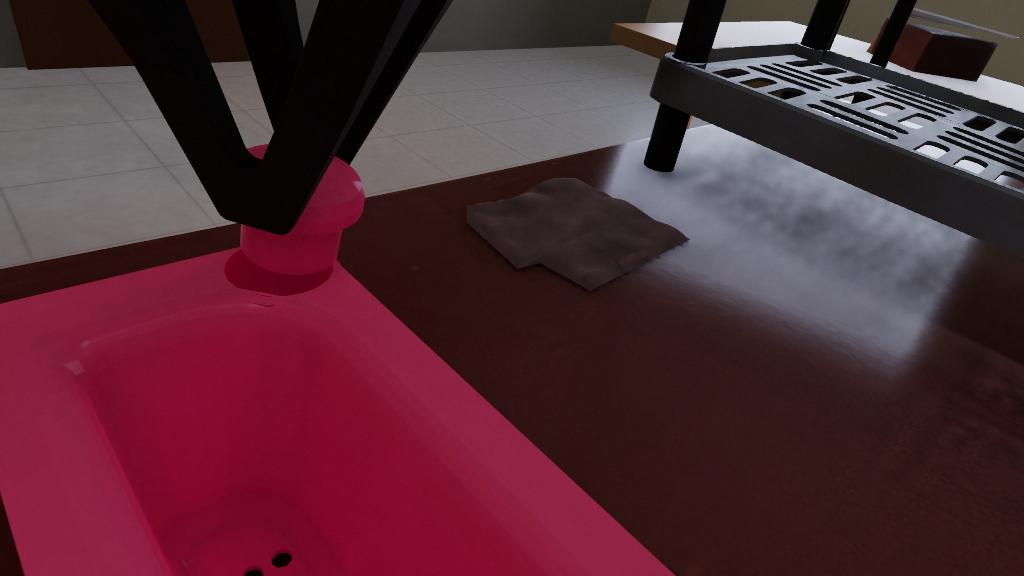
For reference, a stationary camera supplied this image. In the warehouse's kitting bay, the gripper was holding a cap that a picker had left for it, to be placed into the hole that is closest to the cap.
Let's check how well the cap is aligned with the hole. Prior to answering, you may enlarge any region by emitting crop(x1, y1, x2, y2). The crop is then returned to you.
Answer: crop(200, 80, 450, 330)
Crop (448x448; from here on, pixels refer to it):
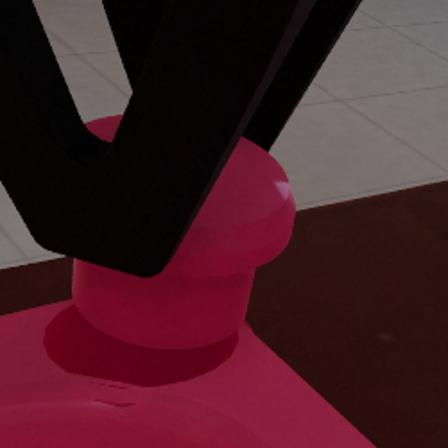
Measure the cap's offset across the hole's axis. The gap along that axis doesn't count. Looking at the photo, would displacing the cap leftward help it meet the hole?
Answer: Yes
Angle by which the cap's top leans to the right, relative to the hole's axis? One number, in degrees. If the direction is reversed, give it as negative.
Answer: 7
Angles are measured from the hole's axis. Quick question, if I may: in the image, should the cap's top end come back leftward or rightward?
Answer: It should come back 7° leftward.
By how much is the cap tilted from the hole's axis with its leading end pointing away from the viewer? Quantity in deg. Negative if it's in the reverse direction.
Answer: 5
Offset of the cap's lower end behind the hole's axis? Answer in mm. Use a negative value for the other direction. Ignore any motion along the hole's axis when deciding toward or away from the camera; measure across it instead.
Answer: 4.4
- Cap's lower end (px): [162, 298]
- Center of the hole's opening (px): [143, 334]
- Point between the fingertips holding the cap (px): [157, 207]
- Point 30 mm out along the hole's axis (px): [131, 118]
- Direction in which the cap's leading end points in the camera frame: [-0.31, 0.77, 0.56]
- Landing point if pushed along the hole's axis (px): [162, 316]
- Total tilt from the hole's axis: 9°
